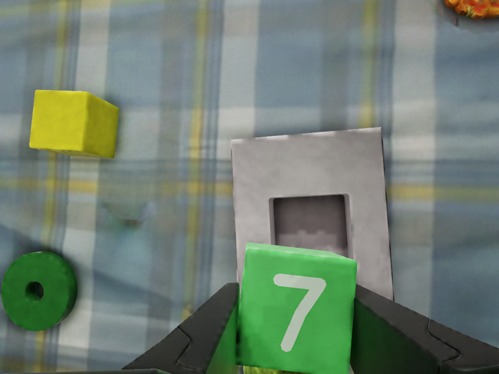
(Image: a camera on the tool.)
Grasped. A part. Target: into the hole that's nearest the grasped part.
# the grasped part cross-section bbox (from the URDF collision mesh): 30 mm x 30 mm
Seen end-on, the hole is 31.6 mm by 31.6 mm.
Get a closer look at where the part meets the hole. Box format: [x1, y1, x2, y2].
[150, 94, 430, 374]
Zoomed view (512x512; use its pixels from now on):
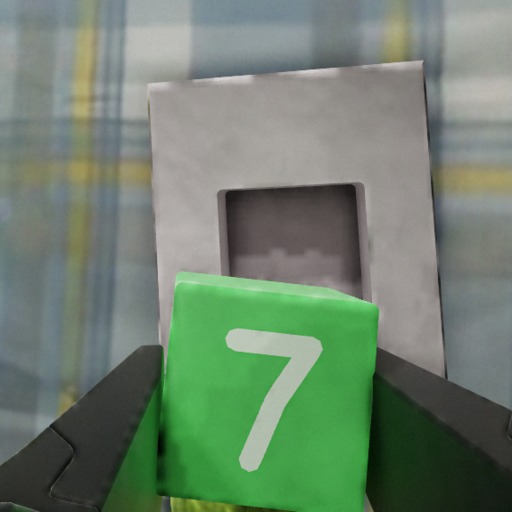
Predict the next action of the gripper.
Tilt the part's tail end 10° to the left and 3° toward the bottom of the picture, pivoting on its leading end. Turn it 9° anticlockwise, as seen from its tail end. Move the part 9 mm to the right and 17 mm toward the top of the picture. Then slide it straight in.
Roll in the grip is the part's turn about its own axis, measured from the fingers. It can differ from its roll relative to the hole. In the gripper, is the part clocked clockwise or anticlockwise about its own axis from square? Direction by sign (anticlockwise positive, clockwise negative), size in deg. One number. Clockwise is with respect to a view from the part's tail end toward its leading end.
-8
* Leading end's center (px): (246, 358)
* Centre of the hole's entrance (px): (293, 258)
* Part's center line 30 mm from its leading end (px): (268, 399)
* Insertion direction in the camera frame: [0.17, 0.05, 0.98]
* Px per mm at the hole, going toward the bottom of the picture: 4.6
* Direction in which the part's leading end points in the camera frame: [0.00, 0.10, 0.99]
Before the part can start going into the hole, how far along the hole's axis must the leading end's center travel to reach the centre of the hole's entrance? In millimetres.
Hard to tell from nearly end-on: probably 11 to 26 mm. A look from the side would settle it.
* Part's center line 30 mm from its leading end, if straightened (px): (232, 411)
